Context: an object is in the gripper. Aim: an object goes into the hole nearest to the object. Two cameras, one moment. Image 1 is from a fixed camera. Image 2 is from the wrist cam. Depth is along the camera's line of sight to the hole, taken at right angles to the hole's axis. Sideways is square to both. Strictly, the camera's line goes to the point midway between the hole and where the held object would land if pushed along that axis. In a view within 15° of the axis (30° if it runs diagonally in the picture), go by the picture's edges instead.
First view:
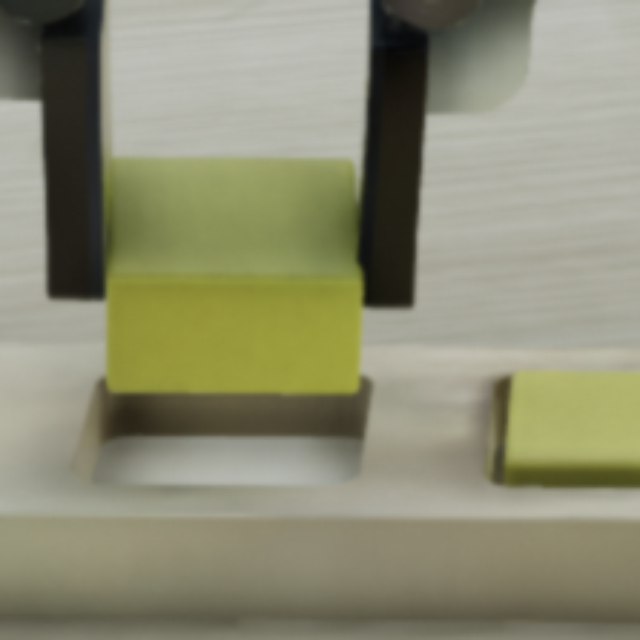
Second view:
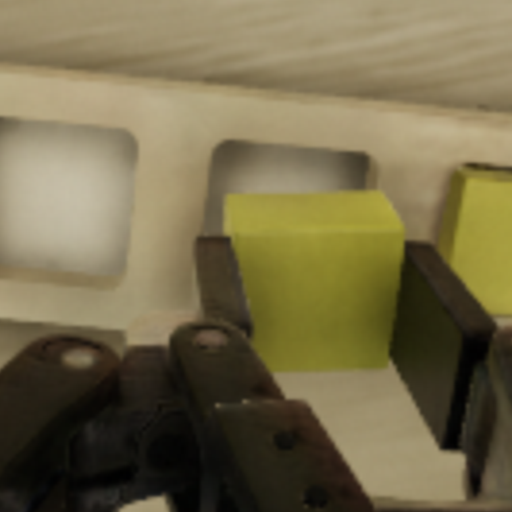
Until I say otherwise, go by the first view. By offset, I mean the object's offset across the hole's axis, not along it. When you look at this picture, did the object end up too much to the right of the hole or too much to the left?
right

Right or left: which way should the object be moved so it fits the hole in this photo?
left

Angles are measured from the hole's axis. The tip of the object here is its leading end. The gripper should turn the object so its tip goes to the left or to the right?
So the tip goes to the right.

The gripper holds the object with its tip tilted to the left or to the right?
The tip is tilted to the left.

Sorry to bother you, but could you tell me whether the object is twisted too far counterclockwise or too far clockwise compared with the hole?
Counterclockwise

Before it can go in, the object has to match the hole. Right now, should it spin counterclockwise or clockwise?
clockwise

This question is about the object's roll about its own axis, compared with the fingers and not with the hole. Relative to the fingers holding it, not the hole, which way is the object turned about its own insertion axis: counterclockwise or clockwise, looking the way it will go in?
Counterclockwise

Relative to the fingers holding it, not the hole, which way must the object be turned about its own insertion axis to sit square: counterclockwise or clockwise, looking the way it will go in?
Clockwise

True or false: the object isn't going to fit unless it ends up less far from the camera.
False

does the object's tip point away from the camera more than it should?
yes
